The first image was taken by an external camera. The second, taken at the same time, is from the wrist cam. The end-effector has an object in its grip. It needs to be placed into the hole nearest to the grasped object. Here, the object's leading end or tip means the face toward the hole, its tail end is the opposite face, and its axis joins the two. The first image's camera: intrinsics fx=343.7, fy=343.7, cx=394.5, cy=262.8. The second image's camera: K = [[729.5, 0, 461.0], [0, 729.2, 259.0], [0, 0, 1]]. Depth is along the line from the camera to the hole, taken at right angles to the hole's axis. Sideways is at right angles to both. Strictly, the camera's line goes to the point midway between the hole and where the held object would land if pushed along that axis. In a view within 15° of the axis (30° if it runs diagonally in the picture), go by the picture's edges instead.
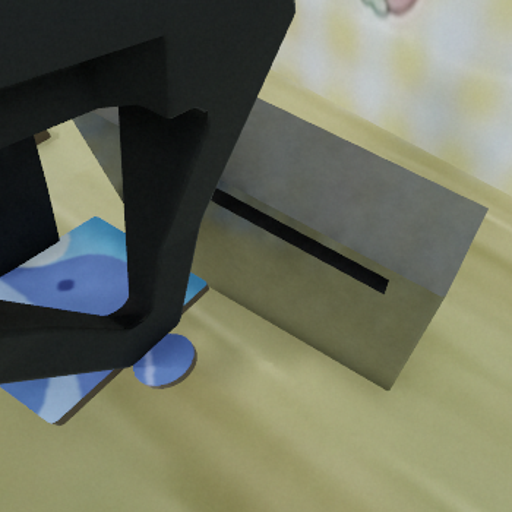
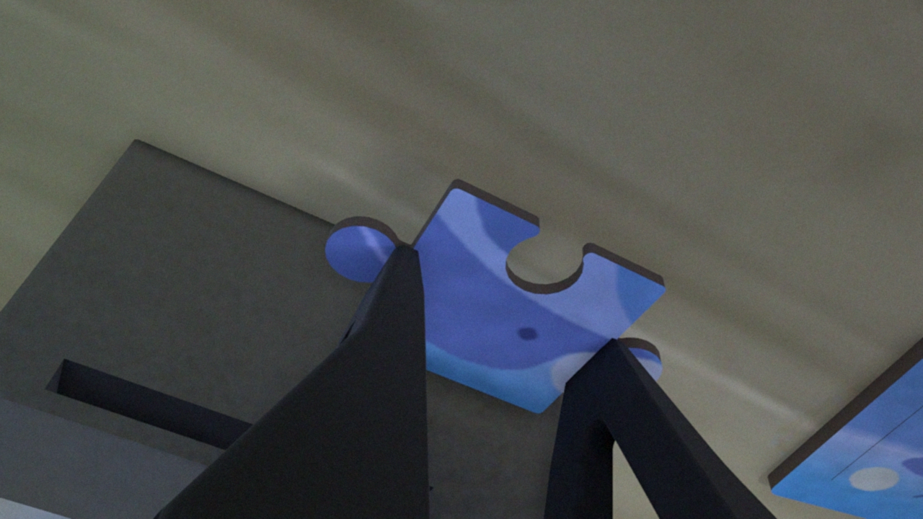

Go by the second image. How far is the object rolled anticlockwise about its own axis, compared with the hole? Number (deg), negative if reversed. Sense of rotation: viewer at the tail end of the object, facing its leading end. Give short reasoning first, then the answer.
Across its leading end, its midline runs from (354, 335) to (539, 409)
Matched to the hole, that would run from (354, 334) to (539, 409)
So it's rolled about 0°
So: 0
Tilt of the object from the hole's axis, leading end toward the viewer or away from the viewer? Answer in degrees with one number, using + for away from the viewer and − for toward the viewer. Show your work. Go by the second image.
If it were straight, the object would be seen about 45° from end-on
It's seen about 46° from end-on
Its tail end leans 46 - 45 = 1° away from the viewer, so its leading end points toward the viewer
So: -1
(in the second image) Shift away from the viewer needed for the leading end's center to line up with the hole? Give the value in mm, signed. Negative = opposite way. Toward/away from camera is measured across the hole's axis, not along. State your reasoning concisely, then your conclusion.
The second image: leading end at (450, 373), hole at (255, 442)
The first image: leading end at (152, 250), hole at (264, 221)
Let g be the gap along the axis, d the offset away from the second image's camera, and s the offset to the right in the second image
s ≈ 21.5 mm
In the second image it looks 27.2 mm out along the axis: 0.53 g + 0.84 d - 0.13 s = 27.2
In the first image it looks 26.8 mm out along the axis: 0.88 g + 0.46 d + 0.12 s = 26.8
Solving: g = 13.2 mm, d = 27.4 mm
So: -27.4
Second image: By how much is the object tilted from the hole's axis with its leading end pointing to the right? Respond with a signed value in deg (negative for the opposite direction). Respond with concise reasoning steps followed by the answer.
Leading end at (450, 373)
30 mm back along its center line: (533, 273)
If it were straight, that would be at (531, 274)
The difference has a component of 1.4 px to the right
At about 6.04 px/mm, that's 1.4 / 6.04 = 0.2 mm
Its tail end leans asin(0.2 / 30) = 0° that way
So: 0
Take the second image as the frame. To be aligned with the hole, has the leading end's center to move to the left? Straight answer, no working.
yes
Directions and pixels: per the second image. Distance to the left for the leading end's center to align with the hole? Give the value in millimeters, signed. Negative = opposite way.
21.5
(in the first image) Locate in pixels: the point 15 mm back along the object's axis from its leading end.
(99, 290)
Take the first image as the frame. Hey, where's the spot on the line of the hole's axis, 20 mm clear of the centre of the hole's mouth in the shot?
(199, 279)
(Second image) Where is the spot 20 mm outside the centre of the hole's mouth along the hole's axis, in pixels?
(292, 379)
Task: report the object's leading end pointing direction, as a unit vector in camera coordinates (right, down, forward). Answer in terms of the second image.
[-0.47, 0.65, 0.60]
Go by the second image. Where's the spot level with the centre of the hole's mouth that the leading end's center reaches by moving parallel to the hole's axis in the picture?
(420, 410)
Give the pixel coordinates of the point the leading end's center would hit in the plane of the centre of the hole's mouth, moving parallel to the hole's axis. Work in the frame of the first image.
(191, 221)
